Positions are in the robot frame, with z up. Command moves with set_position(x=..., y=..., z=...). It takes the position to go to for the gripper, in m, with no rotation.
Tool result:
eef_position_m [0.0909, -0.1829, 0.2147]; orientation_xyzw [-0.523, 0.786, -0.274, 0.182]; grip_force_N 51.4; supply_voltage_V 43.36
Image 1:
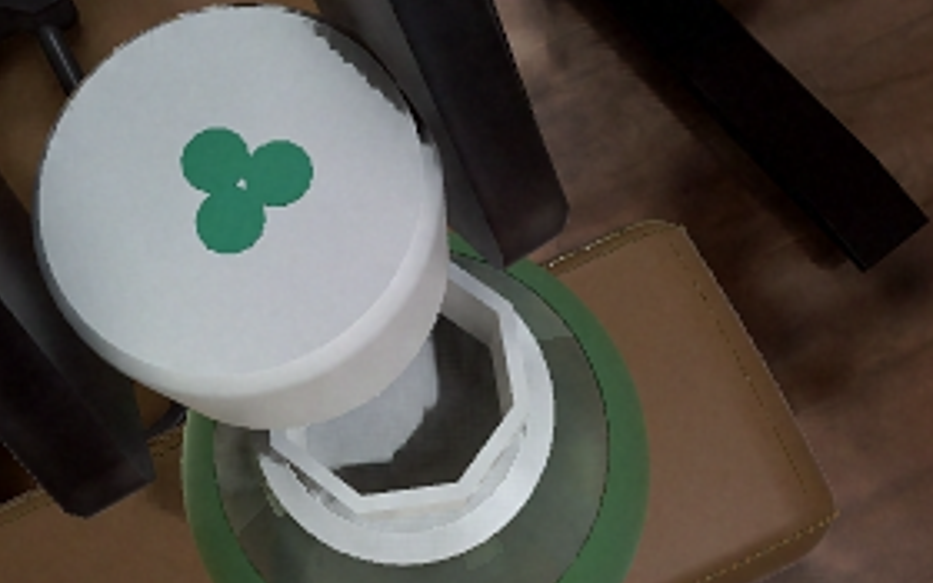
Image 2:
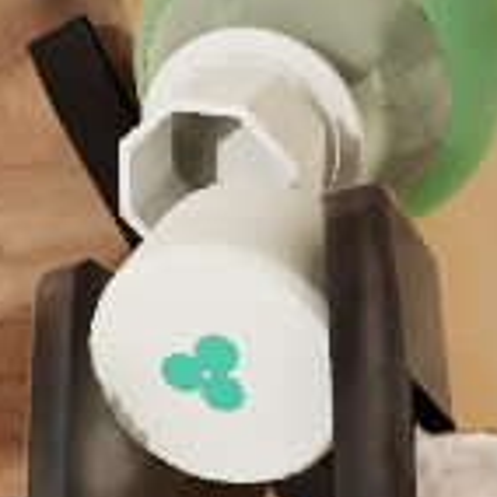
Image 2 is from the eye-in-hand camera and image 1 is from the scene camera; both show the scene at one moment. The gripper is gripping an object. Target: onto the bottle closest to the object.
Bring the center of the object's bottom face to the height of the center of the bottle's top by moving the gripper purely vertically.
set_position(x=0.0909, y=-0.1829, z=0.2101)

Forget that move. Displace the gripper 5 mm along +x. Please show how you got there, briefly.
Now at [0.0909, -0.1829, 0.2147]
Move by [0.0050, 0.0000, 0.0000]
x: 0.0909 + 0.0050 = 0.0959
y: -0.1829 + 0.0000 = -0.1829
z: 0.2147 + 0.0000 = 0.2147
Answer: set_position(x=0.0959, y=-0.1829, z=0.2147)
